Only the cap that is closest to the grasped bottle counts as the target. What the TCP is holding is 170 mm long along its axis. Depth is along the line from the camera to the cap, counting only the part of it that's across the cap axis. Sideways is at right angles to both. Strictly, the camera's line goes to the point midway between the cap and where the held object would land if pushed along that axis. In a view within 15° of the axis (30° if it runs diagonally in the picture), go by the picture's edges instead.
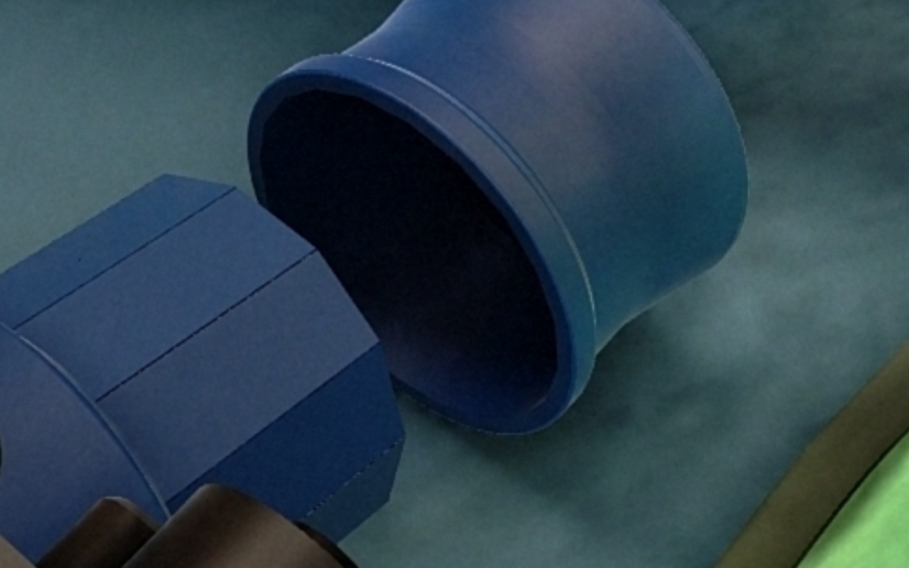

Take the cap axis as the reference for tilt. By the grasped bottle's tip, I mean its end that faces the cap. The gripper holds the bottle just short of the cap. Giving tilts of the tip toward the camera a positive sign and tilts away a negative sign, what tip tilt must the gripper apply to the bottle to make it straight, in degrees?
+8°
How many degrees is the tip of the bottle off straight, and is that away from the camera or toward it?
8°, away from the camera
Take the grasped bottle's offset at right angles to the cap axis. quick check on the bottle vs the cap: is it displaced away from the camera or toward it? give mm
away from the camera, 1 mm
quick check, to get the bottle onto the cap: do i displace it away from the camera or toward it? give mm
toward the camera, 1 mm
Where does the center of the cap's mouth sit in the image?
[403, 260]
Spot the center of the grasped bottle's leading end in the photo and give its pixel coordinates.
[253, 352]
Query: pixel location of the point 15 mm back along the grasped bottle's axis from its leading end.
[147, 427]
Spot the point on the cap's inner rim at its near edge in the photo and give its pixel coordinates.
[485, 192]
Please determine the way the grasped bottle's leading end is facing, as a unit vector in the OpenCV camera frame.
[0.61, -0.45, 0.65]
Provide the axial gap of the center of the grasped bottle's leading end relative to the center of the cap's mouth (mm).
20
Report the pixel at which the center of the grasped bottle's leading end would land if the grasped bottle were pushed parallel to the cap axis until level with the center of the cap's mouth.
[382, 244]
